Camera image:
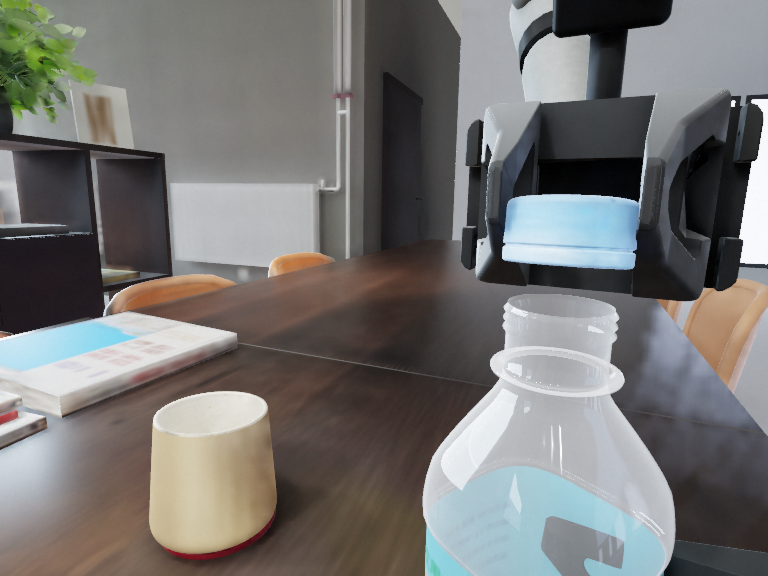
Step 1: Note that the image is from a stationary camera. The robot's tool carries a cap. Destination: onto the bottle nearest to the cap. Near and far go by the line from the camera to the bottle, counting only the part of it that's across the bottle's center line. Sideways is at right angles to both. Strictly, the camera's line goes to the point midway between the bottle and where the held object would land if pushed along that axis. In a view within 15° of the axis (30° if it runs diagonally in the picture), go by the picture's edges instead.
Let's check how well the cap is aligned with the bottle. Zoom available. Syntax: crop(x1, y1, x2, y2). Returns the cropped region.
crop(480, 170, 680, 370)
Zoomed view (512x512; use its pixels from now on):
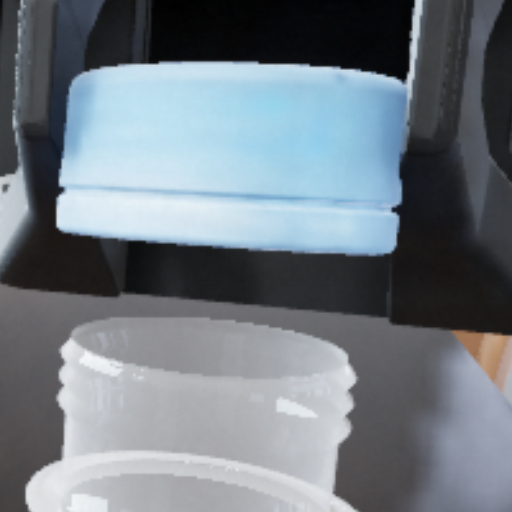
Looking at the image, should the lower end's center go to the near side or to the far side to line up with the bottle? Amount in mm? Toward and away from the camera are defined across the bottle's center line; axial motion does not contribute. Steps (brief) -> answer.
Lower end at (216, 241), bottle at (203, 349)
Gap along the axis ≈ 10.4 mm
Pushed straight on, it lands at (207, 345)
Its miss has a component of 4.8 px to the far side
Scale that way ≈ 2.07 px/mm
Offset = 4.8 / 2.07 = 2.3 mm
=> Near side, 2.3 mm
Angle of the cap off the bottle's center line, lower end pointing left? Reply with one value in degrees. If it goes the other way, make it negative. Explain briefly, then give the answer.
Lower end at (216, 241)
10 mm back along its center line: (227, 138)
If it were straight, that would be at (226, 138)
The difference has a component of 1.2 px right
At about 11.13 px/mm, that's 1.2 / 11.13 = 0.1 mm
Its rear end leans asin(0.1 / 10) = 1° that way, so its lower end points left
=> +1
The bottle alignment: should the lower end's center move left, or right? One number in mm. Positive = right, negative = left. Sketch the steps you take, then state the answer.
Lower end at (216, 241), bottle at (203, 349)
Gap along the axis ≈ 10.4 mm
Pushed straight on, it lands at (207, 345)
Its miss has a component of 3.3 px right
Scale that way ≈ 10.87 px/mm
Offset = 3.3 / 10.87 = 0.3 mm
=> -0.3
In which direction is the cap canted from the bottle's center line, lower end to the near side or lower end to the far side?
Near side
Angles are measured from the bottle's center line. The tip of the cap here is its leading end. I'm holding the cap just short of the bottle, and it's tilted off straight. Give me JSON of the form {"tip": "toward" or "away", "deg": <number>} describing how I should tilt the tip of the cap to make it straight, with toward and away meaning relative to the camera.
{"tip": "away", "deg": 5}
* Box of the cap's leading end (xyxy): [56, 229, 393, 255]
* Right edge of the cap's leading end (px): (393, 253)
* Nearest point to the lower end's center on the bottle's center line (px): (213, 243)
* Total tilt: 5°
